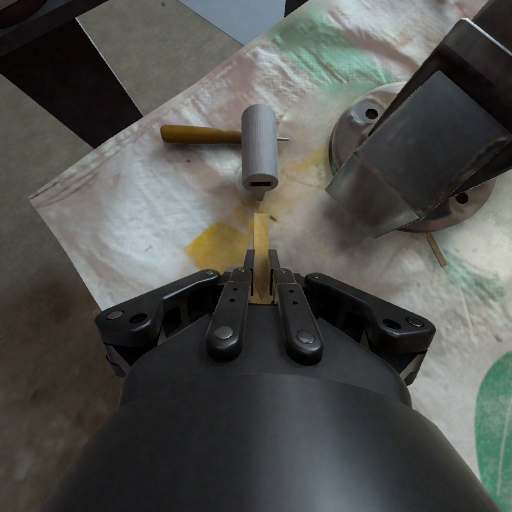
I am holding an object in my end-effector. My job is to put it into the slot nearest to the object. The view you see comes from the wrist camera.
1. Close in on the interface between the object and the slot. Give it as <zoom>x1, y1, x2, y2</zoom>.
<zoom>190, 170, 300, 280</zoom>
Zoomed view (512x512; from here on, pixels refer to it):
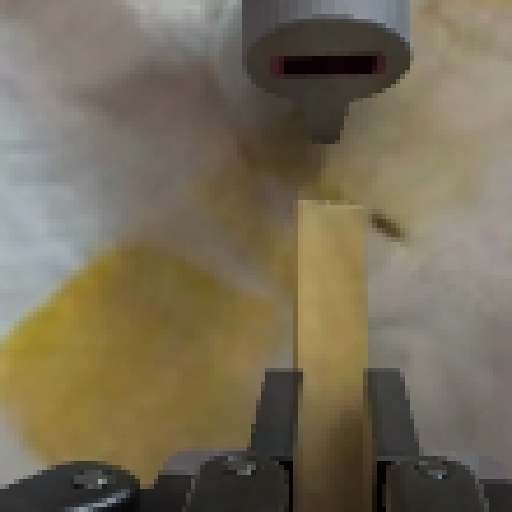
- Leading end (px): (329, 203)
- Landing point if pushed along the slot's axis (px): (326, 90)
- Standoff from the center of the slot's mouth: 23.0 mm
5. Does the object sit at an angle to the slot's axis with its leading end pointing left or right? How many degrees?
Right, 1 deg
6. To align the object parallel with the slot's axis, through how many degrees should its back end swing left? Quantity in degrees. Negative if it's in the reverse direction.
-1
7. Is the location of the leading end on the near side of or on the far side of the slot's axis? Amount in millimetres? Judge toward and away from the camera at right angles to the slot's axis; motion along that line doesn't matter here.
Far side, 9.4 mm
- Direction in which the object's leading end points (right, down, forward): [-0.01, -0.99, 0.15]
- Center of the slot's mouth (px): (327, 65)
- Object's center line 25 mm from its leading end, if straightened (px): (332, 332)
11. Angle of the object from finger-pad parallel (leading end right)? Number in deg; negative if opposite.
-2
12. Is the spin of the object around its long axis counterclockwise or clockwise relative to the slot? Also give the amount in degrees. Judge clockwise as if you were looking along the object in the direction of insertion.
Unclear from this view: somewhere between 38 deg clockwise and 10 deg clockwise. I'd look again from closer, or from another side.
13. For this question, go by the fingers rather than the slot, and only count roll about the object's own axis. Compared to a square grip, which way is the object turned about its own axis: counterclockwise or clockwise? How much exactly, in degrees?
Can't tell exactly from this view: somewhere between 19 deg clockwise and 9 deg counterclockwise. A closer look or another angle would help.
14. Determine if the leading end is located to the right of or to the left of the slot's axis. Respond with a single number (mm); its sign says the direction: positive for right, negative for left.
-0.4
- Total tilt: 1 deg
